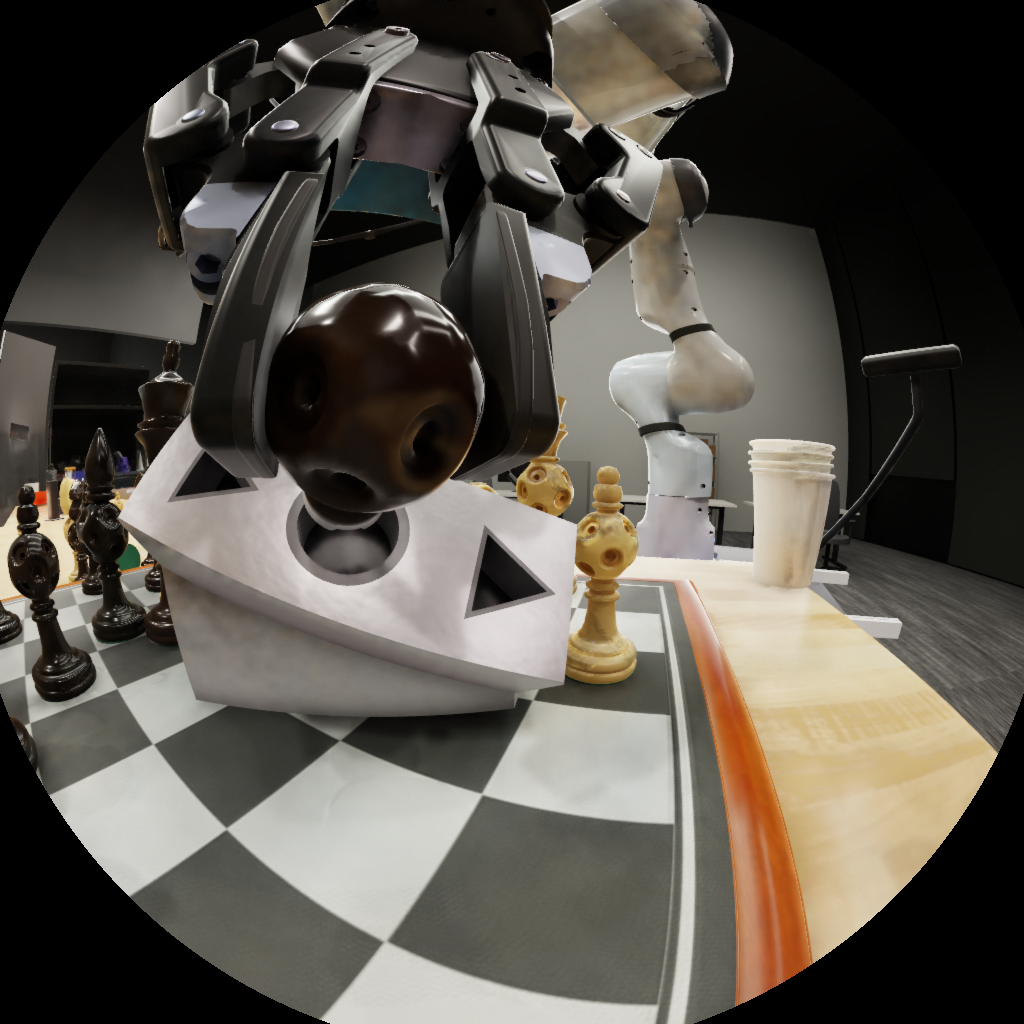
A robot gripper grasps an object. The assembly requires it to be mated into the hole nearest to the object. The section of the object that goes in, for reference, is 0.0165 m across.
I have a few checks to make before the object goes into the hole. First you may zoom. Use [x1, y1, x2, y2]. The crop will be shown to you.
[30, 130, 610, 710]
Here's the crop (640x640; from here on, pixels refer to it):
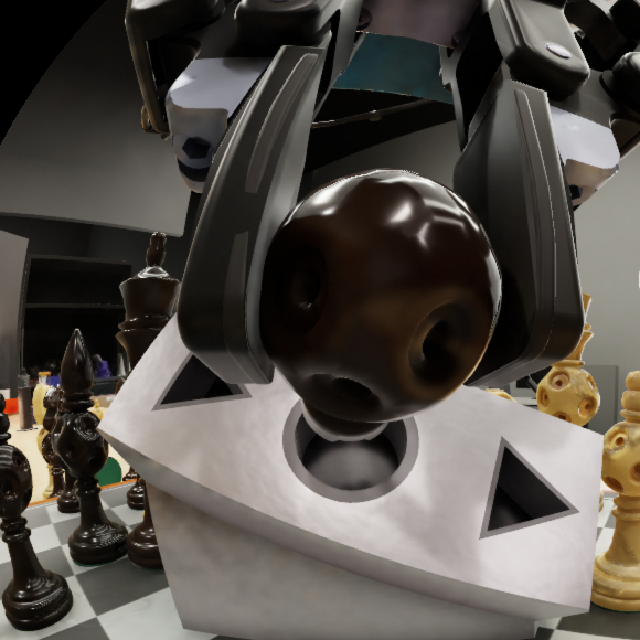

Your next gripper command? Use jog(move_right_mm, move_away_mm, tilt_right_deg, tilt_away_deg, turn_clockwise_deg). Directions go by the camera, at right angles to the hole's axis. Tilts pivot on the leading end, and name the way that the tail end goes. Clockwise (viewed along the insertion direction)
jog(0.9, -1.5, -6, 10, 0)

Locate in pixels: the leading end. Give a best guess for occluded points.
(347, 399)

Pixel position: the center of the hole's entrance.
(351, 435)

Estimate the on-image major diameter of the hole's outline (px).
113 px

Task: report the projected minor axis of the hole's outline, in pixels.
102 px

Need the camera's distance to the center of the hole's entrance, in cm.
8.1 cm

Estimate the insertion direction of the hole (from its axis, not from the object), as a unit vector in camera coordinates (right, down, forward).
[-0.39, 0.48, 0.79]

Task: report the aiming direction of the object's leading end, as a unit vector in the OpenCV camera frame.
[-0.50, 0.32, 0.80]

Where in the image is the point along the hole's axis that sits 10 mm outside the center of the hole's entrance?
(352, 409)

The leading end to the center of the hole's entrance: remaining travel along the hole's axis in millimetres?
10.8 mm

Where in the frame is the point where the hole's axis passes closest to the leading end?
(352, 406)

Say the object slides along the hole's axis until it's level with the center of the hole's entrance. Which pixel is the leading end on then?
(346, 429)
